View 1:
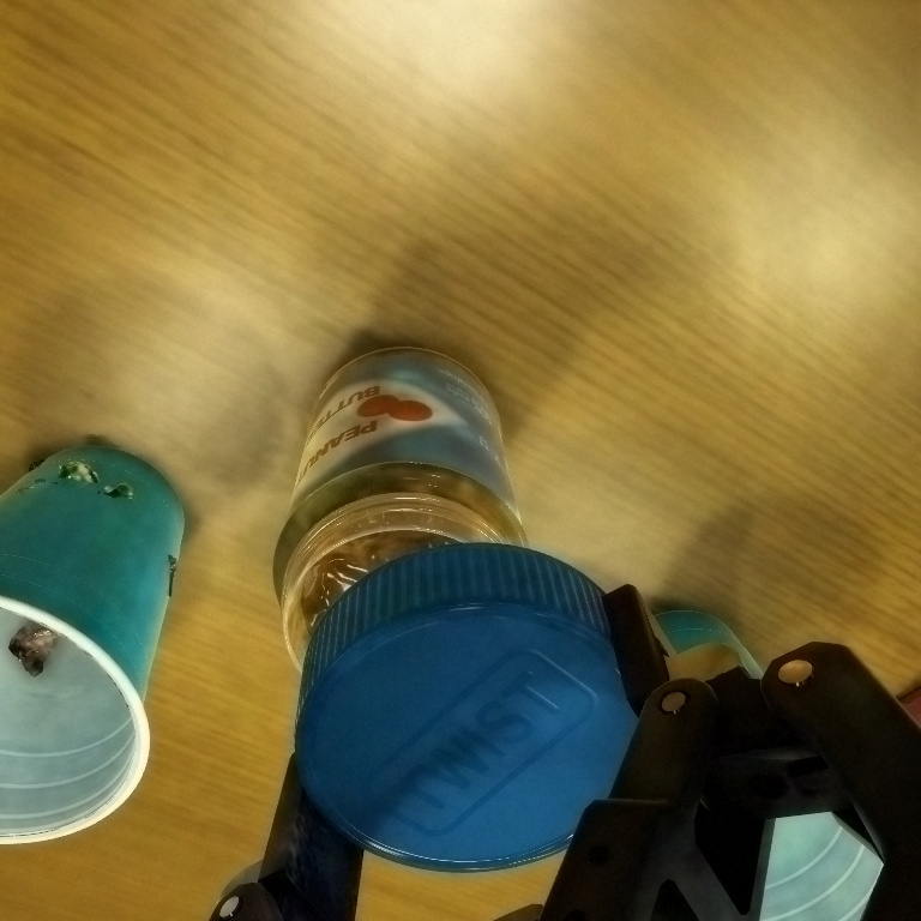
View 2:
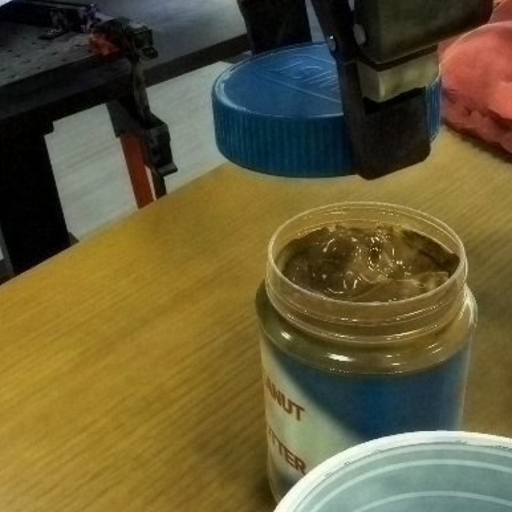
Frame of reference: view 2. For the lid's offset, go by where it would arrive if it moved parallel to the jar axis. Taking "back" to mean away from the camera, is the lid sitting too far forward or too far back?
too far back

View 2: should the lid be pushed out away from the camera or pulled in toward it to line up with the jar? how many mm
pulled in toward the camera, 16 mm

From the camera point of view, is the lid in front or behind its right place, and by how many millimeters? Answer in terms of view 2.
Behind, 16 mm

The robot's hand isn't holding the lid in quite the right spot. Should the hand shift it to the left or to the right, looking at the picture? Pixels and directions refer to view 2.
It should shift it to the right.

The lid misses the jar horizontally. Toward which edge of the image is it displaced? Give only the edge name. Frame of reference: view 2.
left
